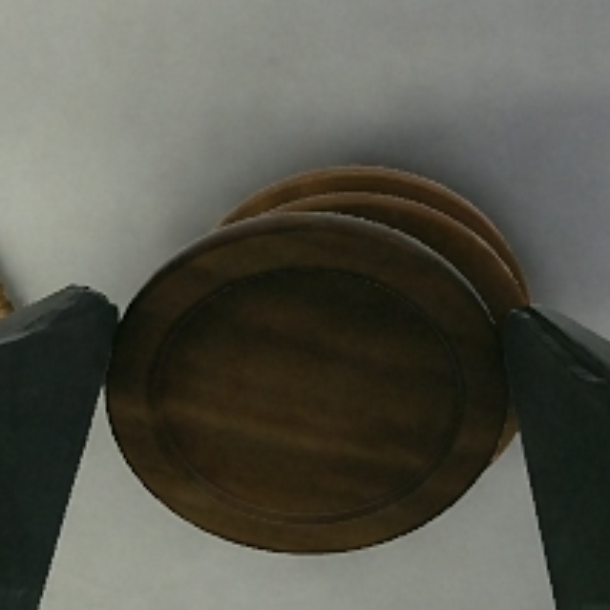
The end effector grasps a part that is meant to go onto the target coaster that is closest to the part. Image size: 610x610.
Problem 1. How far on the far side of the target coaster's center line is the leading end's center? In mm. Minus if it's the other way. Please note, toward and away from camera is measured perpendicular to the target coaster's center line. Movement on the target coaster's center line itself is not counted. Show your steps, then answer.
Leading end at (308, 390), target coaster at (354, 378)
Gap along the axis ≈ 7.8 mm
Pushed straight on, it lands at (309, 372)
Its miss has a component of 6.2 px nearer to the camera
Scale that way ≈ 3.46 px/mm
Offset = 6.2 / 3.46 = 1.8 mm
So: -1.8
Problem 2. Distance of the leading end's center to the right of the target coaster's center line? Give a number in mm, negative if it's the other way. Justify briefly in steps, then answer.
Leading end at (308, 390), target coaster at (354, 378)
Gap along the axis ≈ 7.8 mm
Pushed straight on, it lands at (309, 372)
Its miss has a component of 45.0 px to the left
Scale that way ≈ 4.09 px/mm
Offset = 45.0 / 4.09 = 11.0 mm
So: -11.0
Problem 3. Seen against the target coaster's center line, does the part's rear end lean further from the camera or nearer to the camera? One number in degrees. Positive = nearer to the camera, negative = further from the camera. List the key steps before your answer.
If it were straight, the part would be seen about 35° from end-on
It's seen about 36° from end-on
Its rear end leans 36 - 35 = 1° further from the camera, so its leading end points nearer to the camera
So: -1
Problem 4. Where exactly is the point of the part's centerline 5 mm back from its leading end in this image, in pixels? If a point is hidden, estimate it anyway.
(307, 403)
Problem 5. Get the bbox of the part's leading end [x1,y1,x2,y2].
[112, 209, 503, 533]
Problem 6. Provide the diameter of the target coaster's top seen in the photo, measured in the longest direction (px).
373 px
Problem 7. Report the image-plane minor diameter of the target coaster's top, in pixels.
318 px
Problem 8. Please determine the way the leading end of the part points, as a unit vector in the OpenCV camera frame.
[0.00, -0.43, 0.90]
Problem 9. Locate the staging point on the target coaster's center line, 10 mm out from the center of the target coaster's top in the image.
(355, 402)
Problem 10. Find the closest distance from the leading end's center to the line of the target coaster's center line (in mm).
11.2 mm
